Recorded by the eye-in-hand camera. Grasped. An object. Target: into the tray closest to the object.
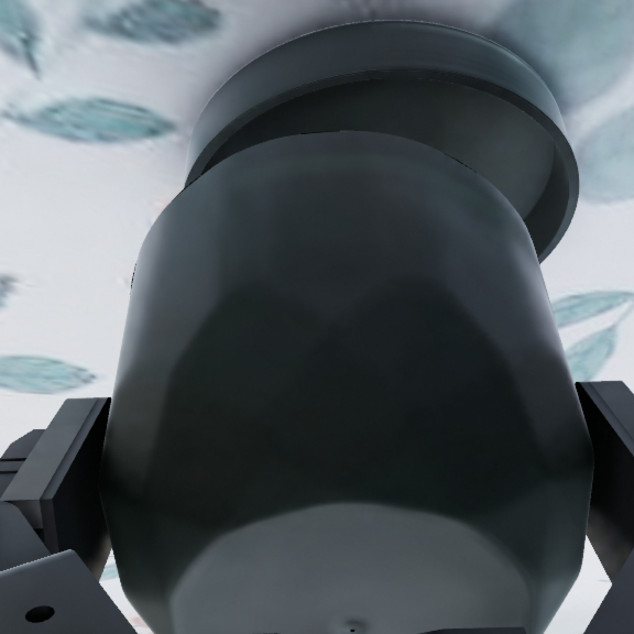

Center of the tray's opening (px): (378, 221)
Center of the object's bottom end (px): (336, 321)
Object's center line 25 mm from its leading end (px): (341, 409)
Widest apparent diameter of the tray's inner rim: 380 px
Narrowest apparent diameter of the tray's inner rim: 240 px
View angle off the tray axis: 51°
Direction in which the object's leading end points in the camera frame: [0.00, -0.58, 0.82]
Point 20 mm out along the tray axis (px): (385, 298)
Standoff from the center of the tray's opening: 31 mm
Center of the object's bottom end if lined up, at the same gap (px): (390, 344)
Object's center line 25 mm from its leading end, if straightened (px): (343, 442)
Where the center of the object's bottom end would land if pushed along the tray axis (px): (328, 195)
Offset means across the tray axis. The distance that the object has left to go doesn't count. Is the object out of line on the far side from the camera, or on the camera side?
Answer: On the camera side, 10 mm.
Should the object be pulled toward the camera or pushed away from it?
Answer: pushed
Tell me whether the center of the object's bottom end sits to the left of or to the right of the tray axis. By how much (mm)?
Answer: 10 mm left
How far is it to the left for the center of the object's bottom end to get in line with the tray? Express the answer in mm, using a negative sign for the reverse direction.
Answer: -10
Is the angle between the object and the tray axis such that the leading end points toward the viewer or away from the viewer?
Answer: Away
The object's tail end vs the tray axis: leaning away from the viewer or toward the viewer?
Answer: Toward
